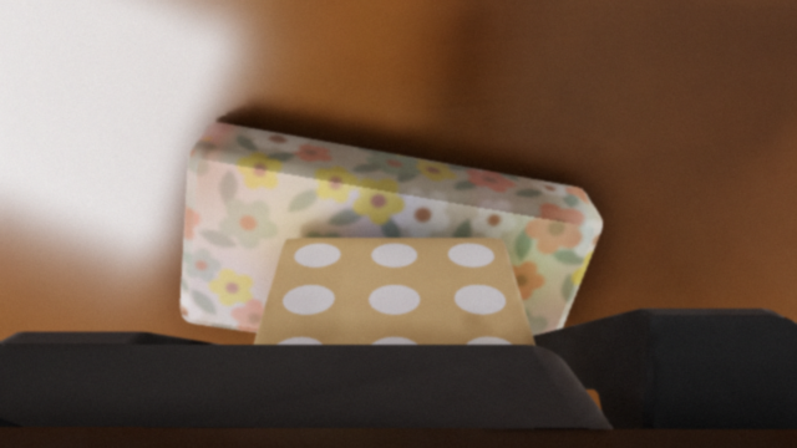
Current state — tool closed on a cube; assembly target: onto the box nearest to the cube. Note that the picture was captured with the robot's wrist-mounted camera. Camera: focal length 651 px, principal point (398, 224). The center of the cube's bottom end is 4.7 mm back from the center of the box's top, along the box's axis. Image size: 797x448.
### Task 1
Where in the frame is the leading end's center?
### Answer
(394, 324)

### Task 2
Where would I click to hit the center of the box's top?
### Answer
(385, 274)

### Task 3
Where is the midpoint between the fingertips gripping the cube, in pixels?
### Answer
(394, 376)

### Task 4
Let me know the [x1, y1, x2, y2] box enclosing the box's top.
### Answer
[178, 147, 608, 377]

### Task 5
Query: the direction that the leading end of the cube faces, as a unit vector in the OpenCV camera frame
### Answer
[-0.01, -0.48, 0.88]

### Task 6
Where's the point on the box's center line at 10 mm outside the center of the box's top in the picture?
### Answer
(385, 296)

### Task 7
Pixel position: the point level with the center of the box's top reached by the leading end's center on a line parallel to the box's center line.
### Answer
(394, 313)

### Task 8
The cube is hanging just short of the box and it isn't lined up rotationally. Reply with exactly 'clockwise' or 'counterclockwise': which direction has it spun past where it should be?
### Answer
counterclockwise

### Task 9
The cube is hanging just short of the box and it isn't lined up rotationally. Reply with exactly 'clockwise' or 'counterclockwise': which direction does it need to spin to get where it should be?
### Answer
clockwise

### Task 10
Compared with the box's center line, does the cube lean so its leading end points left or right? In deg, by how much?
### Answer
1° right

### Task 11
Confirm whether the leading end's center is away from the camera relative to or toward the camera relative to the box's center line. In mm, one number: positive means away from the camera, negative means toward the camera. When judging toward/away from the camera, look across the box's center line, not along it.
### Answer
12.8

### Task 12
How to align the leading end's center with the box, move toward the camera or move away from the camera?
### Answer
toward

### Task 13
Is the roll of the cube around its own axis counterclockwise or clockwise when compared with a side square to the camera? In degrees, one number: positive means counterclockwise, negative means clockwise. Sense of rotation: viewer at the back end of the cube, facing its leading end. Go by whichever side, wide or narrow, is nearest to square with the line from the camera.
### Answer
0
